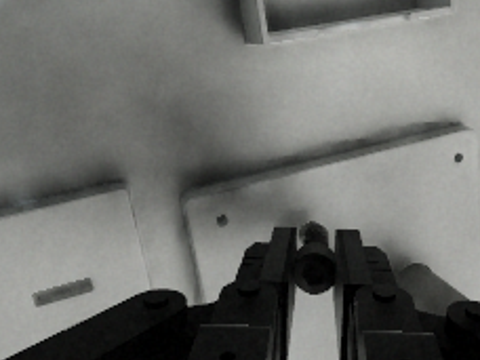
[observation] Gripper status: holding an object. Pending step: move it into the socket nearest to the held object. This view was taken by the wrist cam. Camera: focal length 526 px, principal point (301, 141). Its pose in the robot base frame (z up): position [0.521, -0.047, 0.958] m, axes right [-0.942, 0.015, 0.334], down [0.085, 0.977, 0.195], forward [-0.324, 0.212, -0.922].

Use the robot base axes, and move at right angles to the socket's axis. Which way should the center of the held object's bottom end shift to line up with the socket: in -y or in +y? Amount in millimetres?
2 mm +y

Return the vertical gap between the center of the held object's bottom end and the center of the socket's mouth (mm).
6

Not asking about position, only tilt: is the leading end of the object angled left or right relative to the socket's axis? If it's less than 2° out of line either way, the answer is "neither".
right

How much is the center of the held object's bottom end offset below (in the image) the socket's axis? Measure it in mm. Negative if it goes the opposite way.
-2

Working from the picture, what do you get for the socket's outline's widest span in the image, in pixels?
26

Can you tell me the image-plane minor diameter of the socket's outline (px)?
22

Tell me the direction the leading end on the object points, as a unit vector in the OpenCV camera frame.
[0.05, -0.20, 0.98]

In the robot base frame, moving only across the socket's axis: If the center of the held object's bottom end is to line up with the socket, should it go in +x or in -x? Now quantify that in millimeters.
0 mm

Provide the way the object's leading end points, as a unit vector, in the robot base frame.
[-0.38, 0.01, -0.93]

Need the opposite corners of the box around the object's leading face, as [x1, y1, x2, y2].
[304, 224, 329, 247]

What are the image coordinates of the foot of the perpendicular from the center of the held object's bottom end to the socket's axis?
(317, 241)

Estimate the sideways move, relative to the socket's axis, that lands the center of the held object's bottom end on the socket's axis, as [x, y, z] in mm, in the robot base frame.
[-0.3, 1.9, 0.0]

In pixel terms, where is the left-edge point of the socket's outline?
(298, 235)

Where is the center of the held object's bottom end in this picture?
(316, 235)

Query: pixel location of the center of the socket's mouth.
(310, 234)

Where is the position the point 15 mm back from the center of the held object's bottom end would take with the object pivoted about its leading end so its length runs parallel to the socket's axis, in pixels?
(334, 253)

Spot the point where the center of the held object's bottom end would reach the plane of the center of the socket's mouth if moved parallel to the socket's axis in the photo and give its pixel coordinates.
(310, 229)
